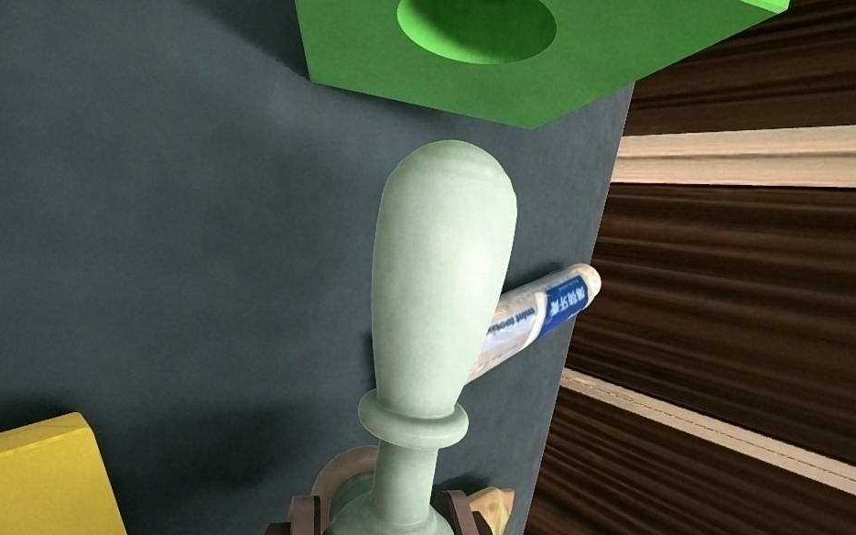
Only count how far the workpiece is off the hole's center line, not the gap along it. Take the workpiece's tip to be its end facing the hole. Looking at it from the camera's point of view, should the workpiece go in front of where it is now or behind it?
front
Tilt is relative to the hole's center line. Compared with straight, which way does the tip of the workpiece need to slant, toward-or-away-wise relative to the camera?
Toward the camera
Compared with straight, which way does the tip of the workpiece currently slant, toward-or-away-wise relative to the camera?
Away from the camera
